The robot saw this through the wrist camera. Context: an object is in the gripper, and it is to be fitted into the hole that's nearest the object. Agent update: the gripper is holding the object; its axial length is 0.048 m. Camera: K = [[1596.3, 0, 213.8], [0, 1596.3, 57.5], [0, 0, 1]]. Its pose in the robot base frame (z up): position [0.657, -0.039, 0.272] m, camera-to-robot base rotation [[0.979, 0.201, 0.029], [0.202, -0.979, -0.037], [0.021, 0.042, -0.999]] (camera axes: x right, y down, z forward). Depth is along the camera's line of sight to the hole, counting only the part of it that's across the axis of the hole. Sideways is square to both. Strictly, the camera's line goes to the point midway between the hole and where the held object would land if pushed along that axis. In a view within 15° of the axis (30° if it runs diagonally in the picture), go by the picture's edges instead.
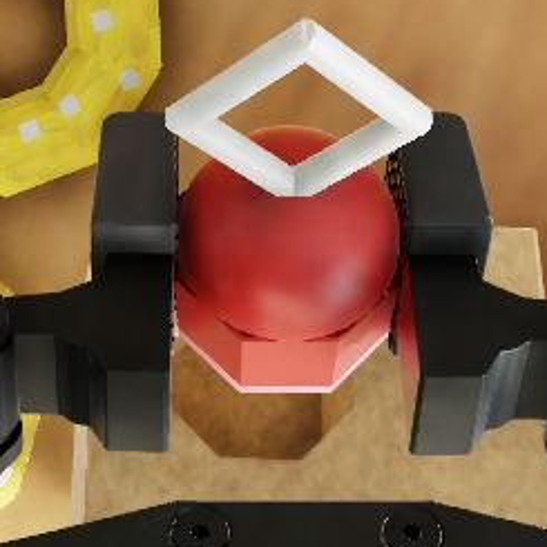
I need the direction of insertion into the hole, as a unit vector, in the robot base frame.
[0.00, -0.58, -0.82]

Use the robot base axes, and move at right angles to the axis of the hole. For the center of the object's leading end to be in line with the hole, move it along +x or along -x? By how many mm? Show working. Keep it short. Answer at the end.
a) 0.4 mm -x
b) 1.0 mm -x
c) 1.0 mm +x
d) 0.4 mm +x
Move right ≈ 0.4 mm, along [0.97, -0.19, 0.13]
Move to the far side ≈ 2.6 mm, along [0.23, 0.79, -0.56]
x: 0.4 × 0.97 + 2.6 × 0.23 = 1.0 mm
=> c

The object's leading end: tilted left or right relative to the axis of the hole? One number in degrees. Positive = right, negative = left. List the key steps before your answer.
Leading end at [282, 295]
30 mm back along its center line: [295, 147]
If it were straight, that would be at [339, 159]
The difference has a component of 44.2 px left
At about 11.21 px/mm, that's 44.2 / 11.21 = 3.9 mm
Its back end leans asin(3.9 / 30) = 7° that way, so its leading end points right
=> +7

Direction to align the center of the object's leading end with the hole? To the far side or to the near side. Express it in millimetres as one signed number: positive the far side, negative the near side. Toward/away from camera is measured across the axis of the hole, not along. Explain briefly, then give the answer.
Leading end at [282, 295], hole at [257, 364]
Gap along the axis ≈ 25.2 mm
Pushed straight in, it lands at [246, 381]
Its miss has a component of 20.7 px to the near side
Scale that way ≈ 7.87 px/mm
Offset = 20.7 / 7.87 = 2.6 mm
=> +2.6
